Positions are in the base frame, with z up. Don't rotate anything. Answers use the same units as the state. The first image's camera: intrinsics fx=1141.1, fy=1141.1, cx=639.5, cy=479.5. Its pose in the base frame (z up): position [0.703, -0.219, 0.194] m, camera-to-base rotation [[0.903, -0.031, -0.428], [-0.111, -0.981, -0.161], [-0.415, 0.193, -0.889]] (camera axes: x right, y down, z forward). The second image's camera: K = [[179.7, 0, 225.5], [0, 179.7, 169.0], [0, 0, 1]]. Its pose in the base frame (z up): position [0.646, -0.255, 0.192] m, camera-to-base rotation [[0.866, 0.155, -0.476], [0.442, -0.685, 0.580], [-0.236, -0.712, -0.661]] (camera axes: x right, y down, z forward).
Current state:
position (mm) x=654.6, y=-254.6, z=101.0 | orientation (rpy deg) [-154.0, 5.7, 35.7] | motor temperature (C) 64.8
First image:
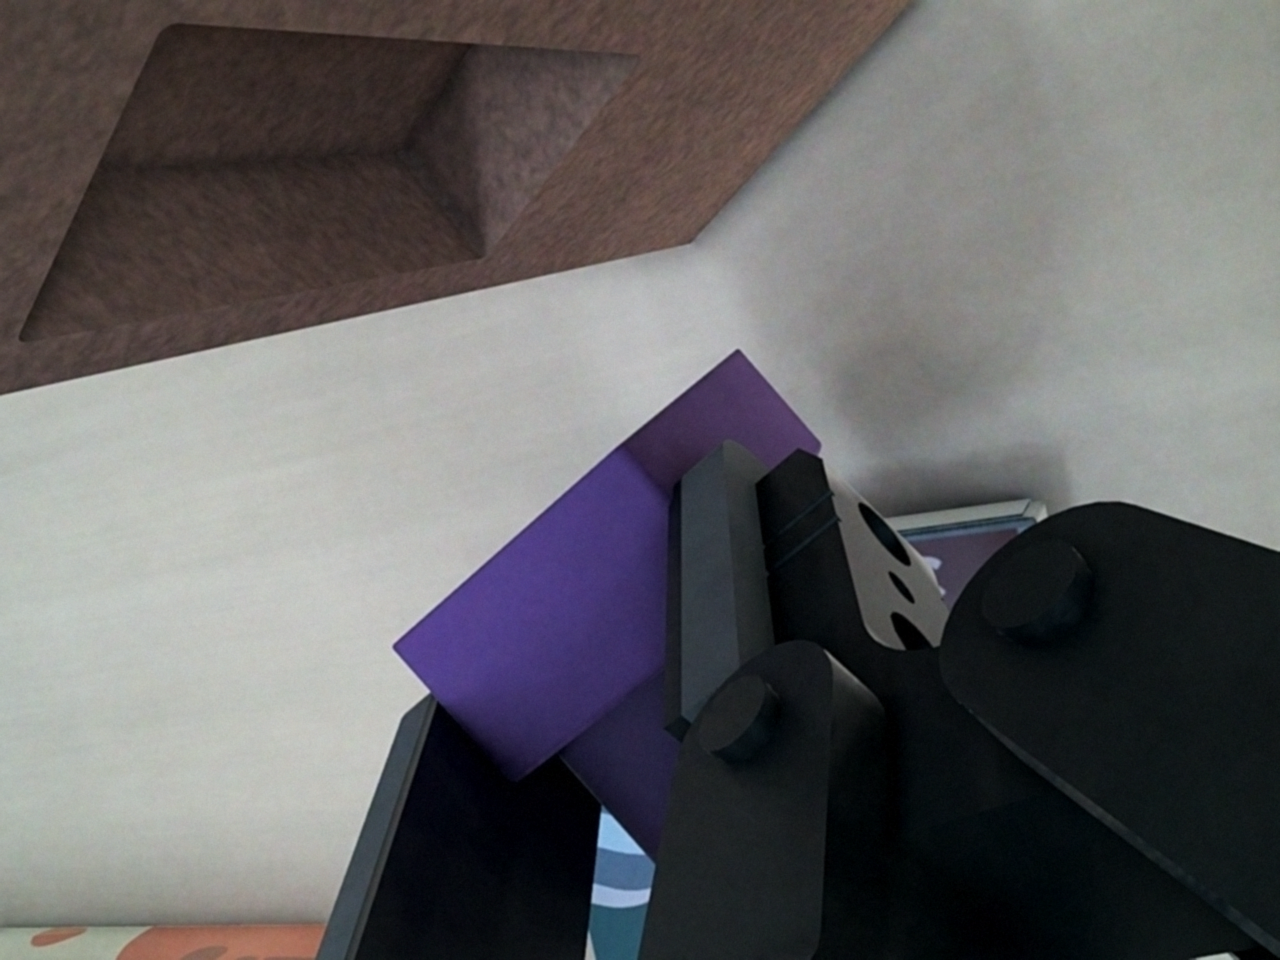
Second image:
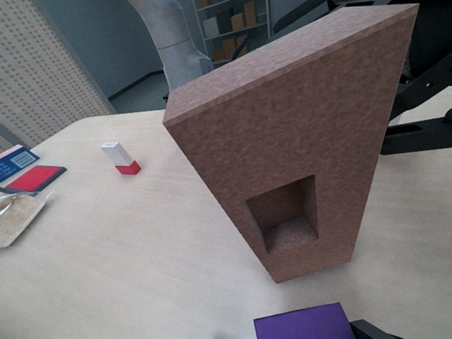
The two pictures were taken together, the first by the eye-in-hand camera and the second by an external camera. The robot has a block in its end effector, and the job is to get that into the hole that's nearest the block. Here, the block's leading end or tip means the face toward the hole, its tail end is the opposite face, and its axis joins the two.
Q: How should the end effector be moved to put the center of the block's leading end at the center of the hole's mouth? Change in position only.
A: x=-7.2, y=33.7, z=23.8
